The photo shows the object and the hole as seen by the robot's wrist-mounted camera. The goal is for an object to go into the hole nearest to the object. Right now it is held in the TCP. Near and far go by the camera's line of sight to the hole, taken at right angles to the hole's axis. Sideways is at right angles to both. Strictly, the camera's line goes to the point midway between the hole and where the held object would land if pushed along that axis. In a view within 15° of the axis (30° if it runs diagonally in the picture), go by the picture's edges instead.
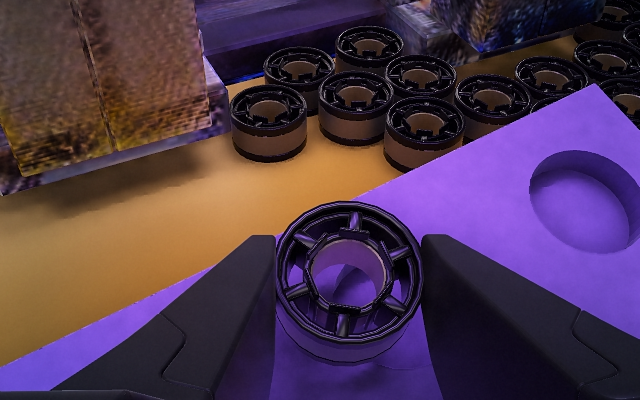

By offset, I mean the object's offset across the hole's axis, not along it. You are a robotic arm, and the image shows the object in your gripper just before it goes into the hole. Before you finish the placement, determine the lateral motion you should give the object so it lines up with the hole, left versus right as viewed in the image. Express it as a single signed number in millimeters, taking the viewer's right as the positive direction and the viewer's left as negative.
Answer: +10.4 mm
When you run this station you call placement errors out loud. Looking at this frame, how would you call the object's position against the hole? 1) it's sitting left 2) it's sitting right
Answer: 1
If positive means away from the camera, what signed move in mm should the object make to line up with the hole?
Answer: +7.6 mm
